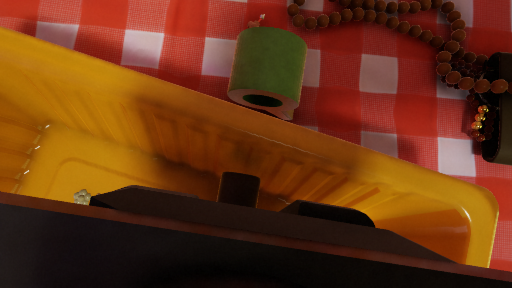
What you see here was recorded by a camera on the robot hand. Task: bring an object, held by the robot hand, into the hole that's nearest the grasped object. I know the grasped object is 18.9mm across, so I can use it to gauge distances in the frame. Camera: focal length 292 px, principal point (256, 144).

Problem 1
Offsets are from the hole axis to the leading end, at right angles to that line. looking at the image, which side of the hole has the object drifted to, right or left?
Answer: left
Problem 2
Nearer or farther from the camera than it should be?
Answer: nearer
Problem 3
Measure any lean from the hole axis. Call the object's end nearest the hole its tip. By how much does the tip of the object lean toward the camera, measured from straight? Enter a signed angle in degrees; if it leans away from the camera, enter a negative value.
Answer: -3.5°
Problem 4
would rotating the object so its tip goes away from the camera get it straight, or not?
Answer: no
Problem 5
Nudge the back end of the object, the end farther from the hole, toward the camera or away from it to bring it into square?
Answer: Away from it
